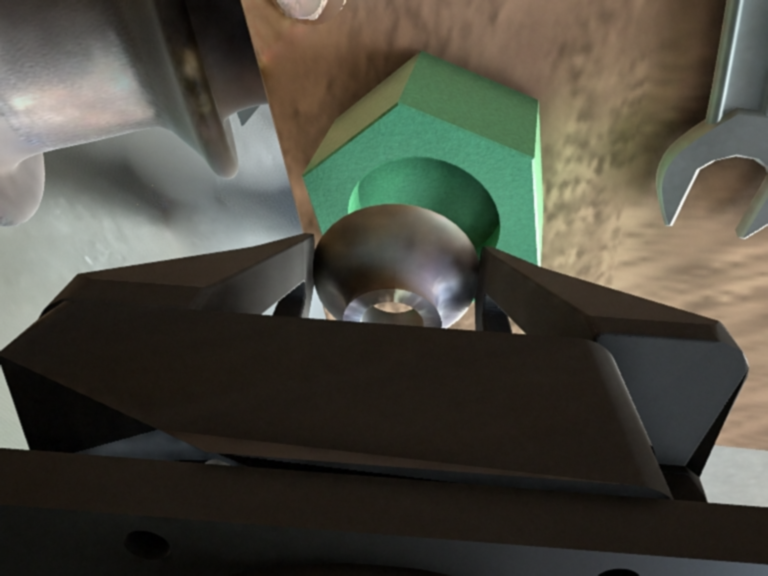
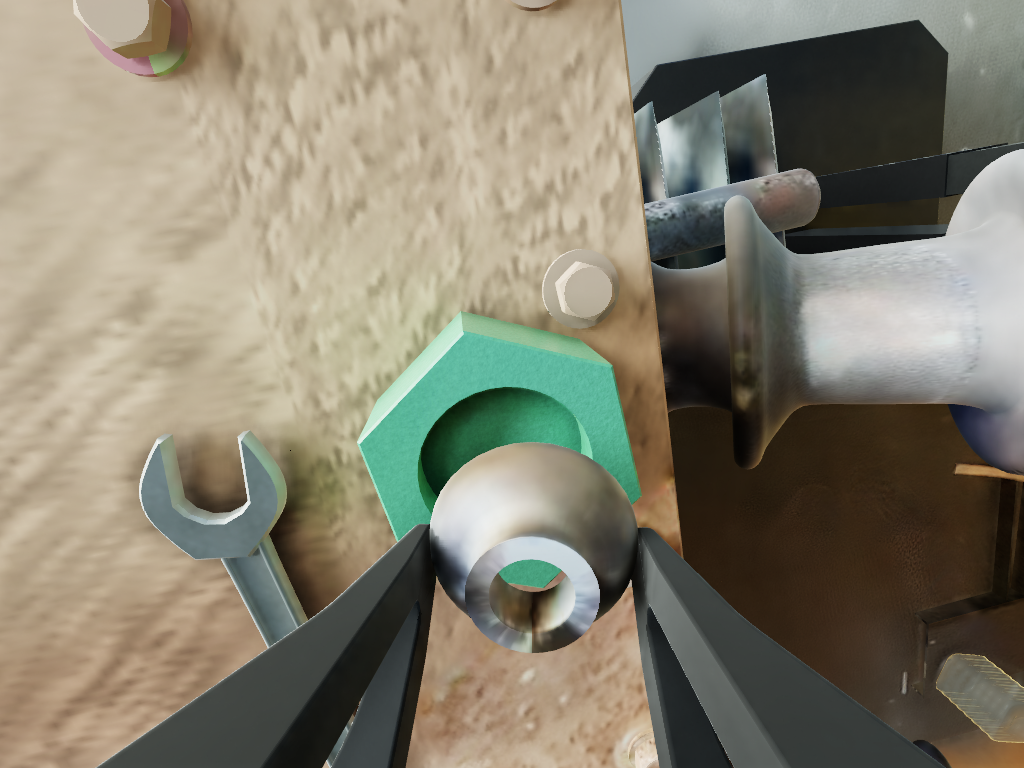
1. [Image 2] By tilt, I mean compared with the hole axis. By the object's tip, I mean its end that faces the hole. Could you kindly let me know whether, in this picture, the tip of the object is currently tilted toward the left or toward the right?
The tip is tilted toward the right.
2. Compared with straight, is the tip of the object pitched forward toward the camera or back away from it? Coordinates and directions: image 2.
The tip is pitched back away from the camera.
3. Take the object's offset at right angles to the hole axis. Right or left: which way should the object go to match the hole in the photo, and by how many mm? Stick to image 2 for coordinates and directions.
Left, 2.5 mm
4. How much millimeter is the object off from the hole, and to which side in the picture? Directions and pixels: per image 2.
2.5 mm to the right
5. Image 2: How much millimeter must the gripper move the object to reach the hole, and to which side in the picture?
2.5 mm to the left
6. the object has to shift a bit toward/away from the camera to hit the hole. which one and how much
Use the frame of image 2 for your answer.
toward, 3.6 mm
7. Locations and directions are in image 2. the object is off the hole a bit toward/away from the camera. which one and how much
away, 3.6 mm
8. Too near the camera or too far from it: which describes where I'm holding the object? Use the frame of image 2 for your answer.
Too far from it.
